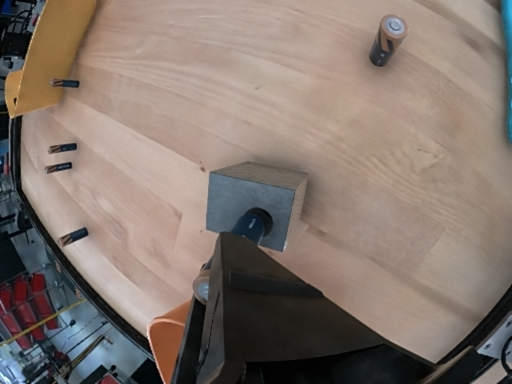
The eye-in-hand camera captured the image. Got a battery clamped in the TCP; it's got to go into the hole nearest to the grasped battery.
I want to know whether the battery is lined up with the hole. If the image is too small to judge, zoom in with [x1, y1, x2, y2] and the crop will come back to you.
[190, 170, 290, 270]
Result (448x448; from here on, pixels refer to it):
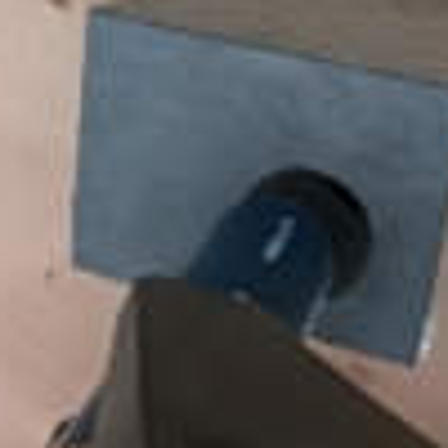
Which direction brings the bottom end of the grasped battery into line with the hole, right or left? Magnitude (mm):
right, 2.4 mm
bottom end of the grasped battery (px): [271, 254]
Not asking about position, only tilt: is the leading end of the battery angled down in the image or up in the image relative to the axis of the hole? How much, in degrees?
up, 4.4 degrees
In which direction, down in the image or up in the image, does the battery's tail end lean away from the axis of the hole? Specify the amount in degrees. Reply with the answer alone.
down, 4.4 degrees
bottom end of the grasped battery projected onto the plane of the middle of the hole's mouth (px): [283, 243]
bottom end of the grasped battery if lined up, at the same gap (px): [292, 248]
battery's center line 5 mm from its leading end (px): [260, 275]
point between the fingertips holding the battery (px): [154, 380]
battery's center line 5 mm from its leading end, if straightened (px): [255, 272]
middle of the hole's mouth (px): [303, 236]
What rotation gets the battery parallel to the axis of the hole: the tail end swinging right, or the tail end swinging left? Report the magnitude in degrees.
left, 6.0 degrees
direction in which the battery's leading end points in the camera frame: [0.23, -0.30, 0.93]
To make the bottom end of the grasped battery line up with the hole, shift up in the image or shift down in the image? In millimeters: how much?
up, 1.1 mm
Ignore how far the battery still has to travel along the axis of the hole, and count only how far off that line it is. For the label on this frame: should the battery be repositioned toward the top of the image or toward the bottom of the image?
Top
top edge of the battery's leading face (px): [270, 194]
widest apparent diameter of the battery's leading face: 131 px
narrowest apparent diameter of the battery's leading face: 112 px
